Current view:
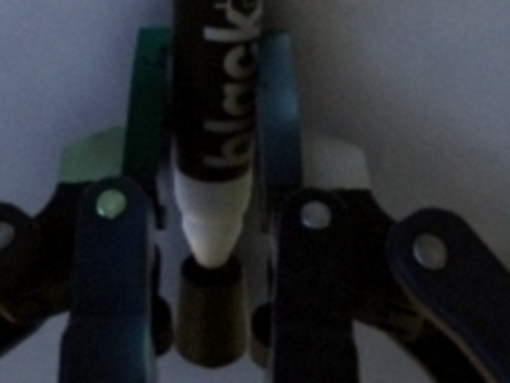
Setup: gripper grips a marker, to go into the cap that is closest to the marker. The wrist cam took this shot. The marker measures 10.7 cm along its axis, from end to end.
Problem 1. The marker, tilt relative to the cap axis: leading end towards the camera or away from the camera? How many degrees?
away, 4.5°
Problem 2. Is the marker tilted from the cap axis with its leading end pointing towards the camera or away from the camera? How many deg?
away, 4.5°
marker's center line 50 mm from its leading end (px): [214, 76]
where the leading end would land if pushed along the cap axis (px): [211, 265]
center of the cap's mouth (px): [211, 269]
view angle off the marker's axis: 48.4°
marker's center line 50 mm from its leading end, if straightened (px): [213, 69]
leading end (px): [211, 256]
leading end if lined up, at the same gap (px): [211, 260]
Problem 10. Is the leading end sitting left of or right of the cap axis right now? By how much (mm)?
left, 0.1 mm
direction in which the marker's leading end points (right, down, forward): [0.01, 0.90, 0.43]
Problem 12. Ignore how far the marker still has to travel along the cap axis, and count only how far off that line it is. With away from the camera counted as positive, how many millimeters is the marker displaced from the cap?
1.6 mm
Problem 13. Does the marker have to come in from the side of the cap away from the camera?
Yes
